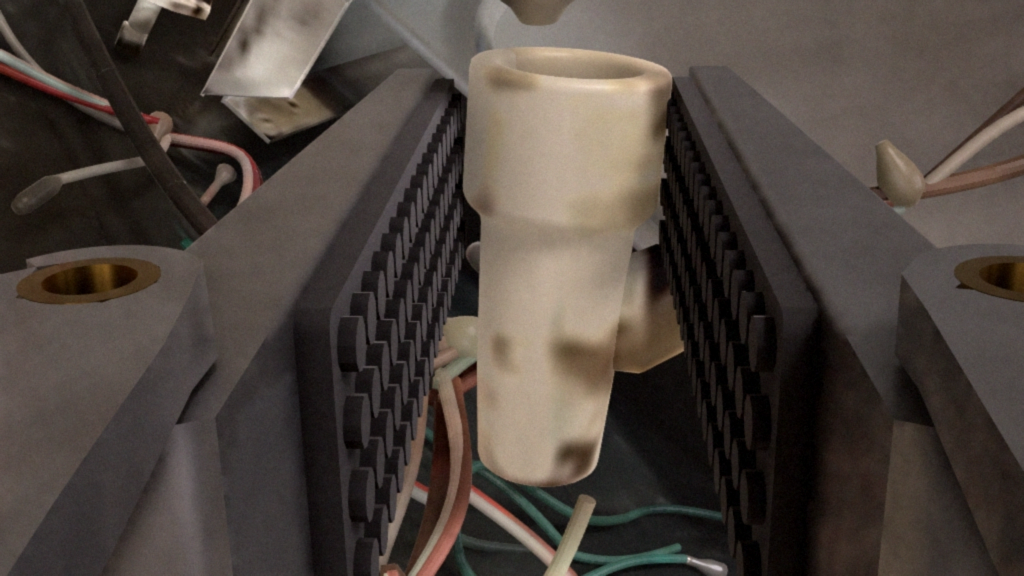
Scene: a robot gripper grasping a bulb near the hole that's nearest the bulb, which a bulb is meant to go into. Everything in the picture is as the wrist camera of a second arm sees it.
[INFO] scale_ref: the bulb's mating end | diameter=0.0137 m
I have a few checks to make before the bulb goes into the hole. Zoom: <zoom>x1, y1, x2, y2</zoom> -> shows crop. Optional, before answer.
<zoom>340, 0, 690, 350</zoom>
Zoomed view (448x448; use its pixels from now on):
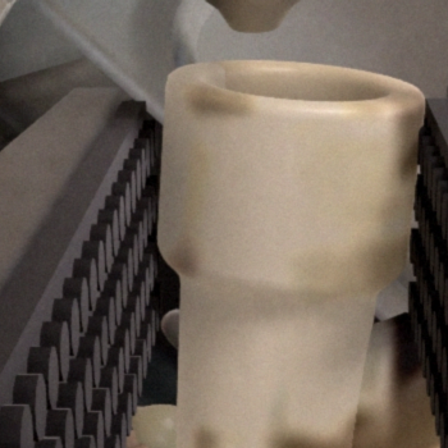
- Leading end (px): (254, 27)
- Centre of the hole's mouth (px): (296, 81)
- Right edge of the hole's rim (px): (388, 88)
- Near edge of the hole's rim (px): (296, 97)
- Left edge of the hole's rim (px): (203, 74)
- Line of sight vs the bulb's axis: 73°
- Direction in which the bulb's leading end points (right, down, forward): [0.03, 0.87, 0.50]
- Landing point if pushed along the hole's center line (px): (250, 86)
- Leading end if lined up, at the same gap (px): (300, 24)
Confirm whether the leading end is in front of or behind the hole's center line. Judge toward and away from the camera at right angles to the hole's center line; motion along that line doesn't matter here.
In front
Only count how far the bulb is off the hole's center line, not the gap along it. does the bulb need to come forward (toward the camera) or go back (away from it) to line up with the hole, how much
back, 4 mm
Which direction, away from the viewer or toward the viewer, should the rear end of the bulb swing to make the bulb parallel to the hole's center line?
Away
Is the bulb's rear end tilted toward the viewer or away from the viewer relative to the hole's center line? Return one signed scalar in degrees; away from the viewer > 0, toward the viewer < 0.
-9
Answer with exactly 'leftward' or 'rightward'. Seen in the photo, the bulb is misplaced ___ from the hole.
leftward
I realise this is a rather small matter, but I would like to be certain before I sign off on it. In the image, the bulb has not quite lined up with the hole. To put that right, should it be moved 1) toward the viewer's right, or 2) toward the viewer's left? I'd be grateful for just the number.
1
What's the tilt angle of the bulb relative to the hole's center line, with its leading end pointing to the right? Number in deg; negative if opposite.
+5
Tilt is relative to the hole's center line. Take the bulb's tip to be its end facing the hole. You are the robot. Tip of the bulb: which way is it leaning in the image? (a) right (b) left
a
